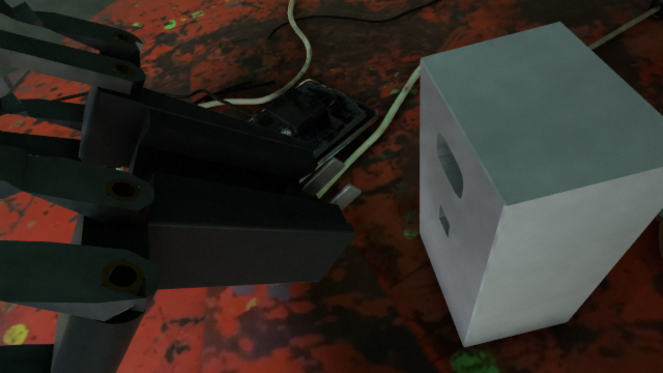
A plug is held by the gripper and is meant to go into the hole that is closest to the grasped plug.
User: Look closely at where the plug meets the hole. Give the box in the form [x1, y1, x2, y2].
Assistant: [280, 10, 550, 280]
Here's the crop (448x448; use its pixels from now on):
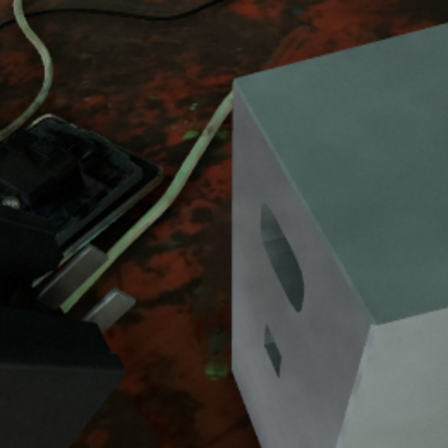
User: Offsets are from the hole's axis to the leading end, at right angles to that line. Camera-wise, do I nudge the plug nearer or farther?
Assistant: farther
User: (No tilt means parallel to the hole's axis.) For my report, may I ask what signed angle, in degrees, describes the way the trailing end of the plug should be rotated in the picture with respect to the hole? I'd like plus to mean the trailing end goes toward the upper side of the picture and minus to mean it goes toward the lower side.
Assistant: +28°
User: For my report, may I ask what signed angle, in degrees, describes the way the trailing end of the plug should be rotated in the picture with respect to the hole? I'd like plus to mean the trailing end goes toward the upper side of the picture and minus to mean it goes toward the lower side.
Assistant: +28°
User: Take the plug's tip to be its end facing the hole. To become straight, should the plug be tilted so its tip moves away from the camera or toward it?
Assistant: It should be tilted so its tip moves away from the camera.
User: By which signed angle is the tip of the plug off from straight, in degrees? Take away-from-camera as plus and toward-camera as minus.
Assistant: -18°
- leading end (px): (112, 271)
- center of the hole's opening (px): (280, 256)
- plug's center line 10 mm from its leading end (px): (77, 305)
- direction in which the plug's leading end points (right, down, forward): [0.70, -0.66, -0.29]
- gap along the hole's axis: 32.9 mm
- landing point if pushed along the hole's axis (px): (277, 229)
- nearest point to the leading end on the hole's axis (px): (119, 298)
